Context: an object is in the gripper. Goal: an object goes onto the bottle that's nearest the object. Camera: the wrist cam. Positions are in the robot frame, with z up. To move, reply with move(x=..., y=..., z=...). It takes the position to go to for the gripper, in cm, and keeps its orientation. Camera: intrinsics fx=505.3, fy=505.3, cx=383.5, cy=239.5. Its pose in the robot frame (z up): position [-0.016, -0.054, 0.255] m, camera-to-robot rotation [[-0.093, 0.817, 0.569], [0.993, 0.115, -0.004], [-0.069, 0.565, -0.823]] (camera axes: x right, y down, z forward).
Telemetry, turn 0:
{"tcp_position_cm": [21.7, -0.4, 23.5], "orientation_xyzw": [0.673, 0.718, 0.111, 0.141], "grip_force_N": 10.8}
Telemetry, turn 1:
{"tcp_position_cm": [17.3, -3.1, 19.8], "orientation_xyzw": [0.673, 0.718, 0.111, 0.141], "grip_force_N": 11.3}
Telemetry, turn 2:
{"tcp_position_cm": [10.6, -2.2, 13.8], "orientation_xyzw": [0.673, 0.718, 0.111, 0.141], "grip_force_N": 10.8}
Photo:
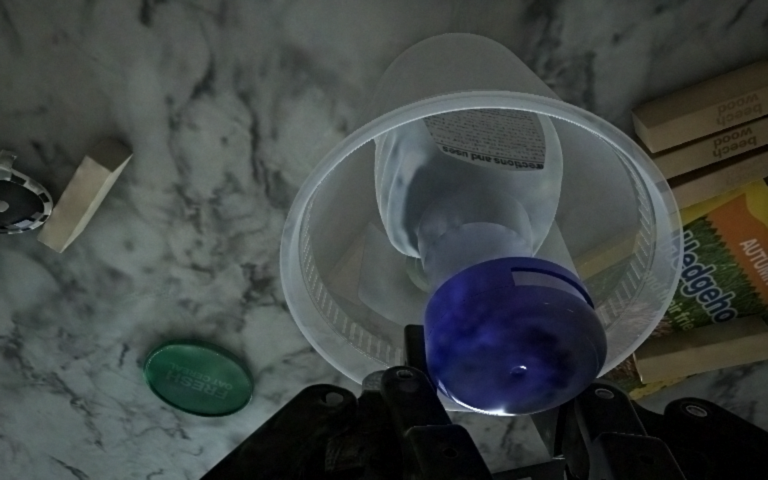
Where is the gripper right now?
[10.6, -2.2, 13.8]

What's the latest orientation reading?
[0.673, 0.718, 0.111, 0.141]

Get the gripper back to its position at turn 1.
move(x=17.3, y=-3.1, z=19.8)

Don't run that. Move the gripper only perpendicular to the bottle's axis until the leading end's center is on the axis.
move(x=10.8, y=-2.7, z=13.8)
